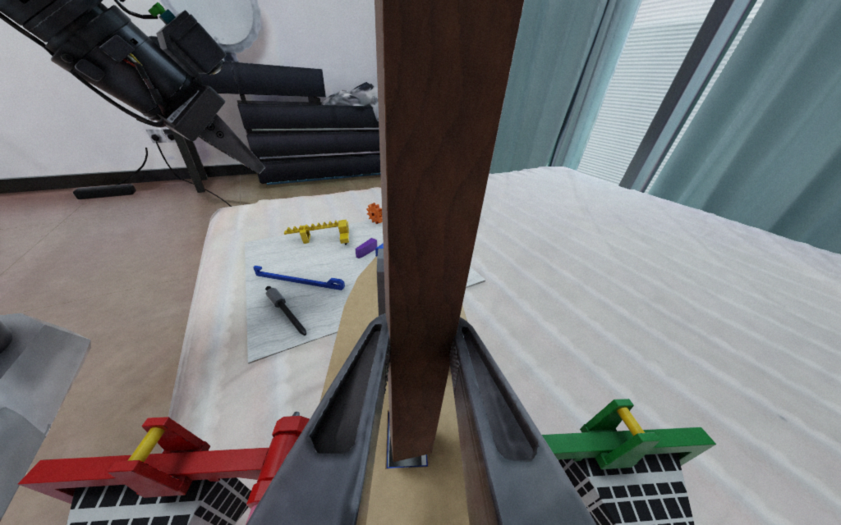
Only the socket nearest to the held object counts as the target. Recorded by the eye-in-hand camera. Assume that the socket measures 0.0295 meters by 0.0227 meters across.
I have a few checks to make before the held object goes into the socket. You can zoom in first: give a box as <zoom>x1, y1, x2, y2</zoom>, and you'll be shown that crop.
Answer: <zoom>360, 350, 500, 490</zoom>
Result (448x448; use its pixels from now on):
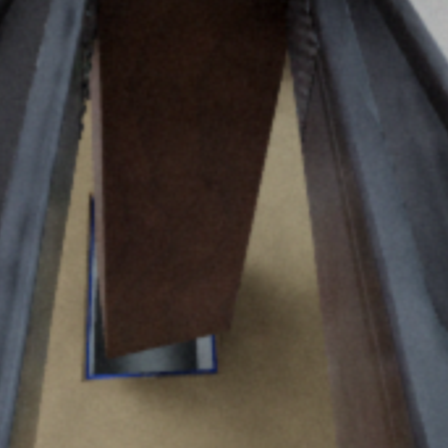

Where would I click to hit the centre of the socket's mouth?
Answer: [150, 276]

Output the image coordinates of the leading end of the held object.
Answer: [158, 277]

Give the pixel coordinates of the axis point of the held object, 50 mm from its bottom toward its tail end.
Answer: [168, 134]

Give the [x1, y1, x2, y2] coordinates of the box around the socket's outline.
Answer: [83, 189, 219, 380]

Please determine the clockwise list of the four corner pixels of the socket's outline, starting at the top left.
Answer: [90, 193], [206, 189], [219, 372], [83, 380]

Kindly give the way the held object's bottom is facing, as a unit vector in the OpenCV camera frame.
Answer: [-0.05, 0.82, 0.58]

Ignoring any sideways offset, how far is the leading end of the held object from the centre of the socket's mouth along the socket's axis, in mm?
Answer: 8.4 mm

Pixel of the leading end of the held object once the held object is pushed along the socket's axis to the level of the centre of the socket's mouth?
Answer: [157, 296]

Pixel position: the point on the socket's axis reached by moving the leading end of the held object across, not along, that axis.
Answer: [151, 256]

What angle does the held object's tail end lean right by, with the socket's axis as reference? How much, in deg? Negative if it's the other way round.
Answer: 0

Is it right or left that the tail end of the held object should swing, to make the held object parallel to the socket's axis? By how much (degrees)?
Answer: 0°

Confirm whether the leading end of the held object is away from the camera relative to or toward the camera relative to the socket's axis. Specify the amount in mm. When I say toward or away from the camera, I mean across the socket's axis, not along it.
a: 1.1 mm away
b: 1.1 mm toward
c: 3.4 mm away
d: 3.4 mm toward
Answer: d

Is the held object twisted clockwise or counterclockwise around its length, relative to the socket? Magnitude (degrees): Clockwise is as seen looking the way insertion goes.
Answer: Counterclockwise, 8°

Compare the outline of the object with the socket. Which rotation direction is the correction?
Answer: Clockwise

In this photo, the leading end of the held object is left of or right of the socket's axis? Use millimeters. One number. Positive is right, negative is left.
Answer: +1.6

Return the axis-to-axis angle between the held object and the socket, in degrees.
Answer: 1°
